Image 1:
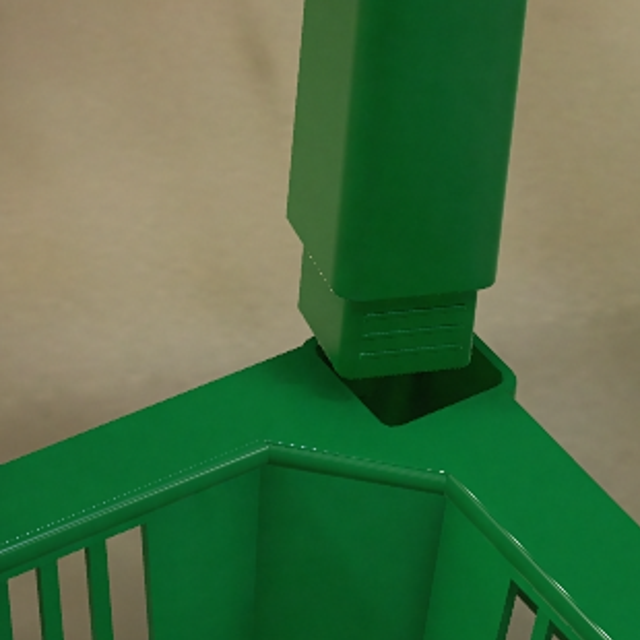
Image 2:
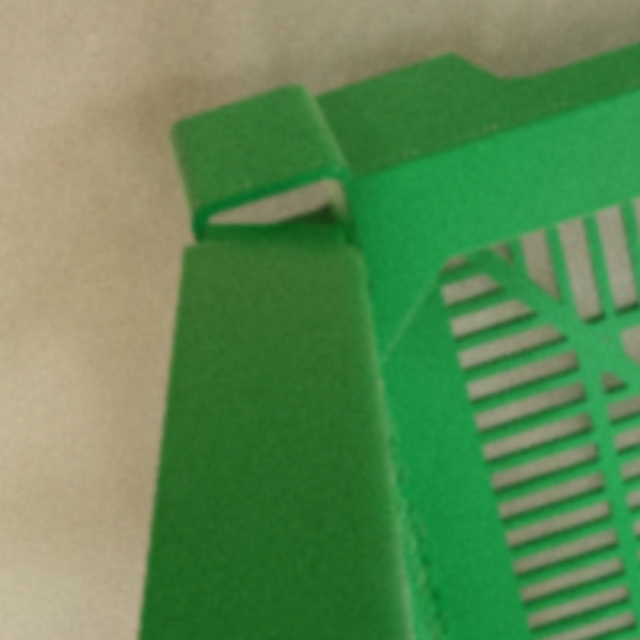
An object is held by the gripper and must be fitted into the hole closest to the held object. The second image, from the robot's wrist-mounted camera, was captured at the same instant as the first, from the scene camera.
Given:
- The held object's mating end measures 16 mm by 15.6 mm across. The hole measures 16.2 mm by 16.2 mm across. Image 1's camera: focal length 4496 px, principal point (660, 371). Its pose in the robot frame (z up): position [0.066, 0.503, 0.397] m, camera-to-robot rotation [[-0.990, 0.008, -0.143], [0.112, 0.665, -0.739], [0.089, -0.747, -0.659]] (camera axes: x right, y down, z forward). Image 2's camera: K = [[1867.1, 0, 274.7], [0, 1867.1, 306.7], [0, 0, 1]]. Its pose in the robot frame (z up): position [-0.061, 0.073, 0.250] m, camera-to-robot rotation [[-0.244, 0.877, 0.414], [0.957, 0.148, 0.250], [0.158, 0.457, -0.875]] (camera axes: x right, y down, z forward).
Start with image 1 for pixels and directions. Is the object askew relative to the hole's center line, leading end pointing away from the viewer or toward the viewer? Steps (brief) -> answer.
Leading end at (385, 338)
30 mm back along its center line: (408, 102)
If it were straight, that would be at (398, 128)
The difference has a component of 30.2 px away from the viewer
At about 5.73 px/mm, that's 30.2 / 5.73 = 5.3 mm
Its rear end leans asin(5.3 / 30) = 10° that way, so its leading end points toward the viewer
=> toward
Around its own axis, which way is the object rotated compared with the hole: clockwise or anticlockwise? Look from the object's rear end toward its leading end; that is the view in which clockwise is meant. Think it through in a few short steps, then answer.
Across its leading end, its midline runs from (319, 345) to (450, 331)
Matched to the hole, that would run from (327, 354) to (442, 322)
So it's rolled about 15° clockwise
=> clockwise
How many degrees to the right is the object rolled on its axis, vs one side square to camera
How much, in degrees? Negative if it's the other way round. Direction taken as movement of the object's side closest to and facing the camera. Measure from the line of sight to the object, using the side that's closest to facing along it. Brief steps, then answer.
Across its leading end, its midline runs from (319, 345) to (450, 331)
Square to the camera, that would run from (315, 331) to (454, 345)
So it's rolled about 22° to the right
=> 22
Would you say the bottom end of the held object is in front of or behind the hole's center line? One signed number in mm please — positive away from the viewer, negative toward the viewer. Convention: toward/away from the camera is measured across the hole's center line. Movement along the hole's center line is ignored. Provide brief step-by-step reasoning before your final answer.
Image 1: leading end at (385, 338), hole at (409, 363)
Image 2: leading end at (275, 288), hole at (289, 258)
Let g be the gap along the axis, d the offset away from image 1's camera, and s the offset to the right in image 1
s ≈ -2.9 mm
In image 1 it looks 2.6 mm out along the axis: 0.75 g + 0.66 d = 2.6
In image 2 it looks 2.5 mm out along the axis: 0.46 g - 0.56 d - 0.68 s = 2.5
Solving: g = 2.5 mm, d = 1.1 mm
=> 1.1
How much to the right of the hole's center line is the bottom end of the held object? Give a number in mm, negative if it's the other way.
-2.9
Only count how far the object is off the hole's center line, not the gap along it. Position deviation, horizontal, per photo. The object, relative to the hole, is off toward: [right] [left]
Left
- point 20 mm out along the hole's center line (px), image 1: (418, 226)
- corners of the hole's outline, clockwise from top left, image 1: (309, 346), (428, 298), (509, 380), (389, 429)
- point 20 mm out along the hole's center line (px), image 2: (321, 342)
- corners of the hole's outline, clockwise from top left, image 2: (201, 219), (340, 174), (374, 296), (241, 339)
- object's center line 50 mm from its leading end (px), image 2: (277, 500)
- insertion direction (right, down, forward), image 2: [-0.16, -0.46, 0.88]
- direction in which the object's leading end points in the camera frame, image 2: [0.00, -0.38, 0.92]
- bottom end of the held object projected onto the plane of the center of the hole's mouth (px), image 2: (272, 278)
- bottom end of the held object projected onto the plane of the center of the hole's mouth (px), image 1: (384, 355)
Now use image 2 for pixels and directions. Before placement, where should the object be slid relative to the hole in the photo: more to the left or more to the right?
It should be slid more to the right.
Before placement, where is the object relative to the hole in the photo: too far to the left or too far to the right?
It's too far to the left.
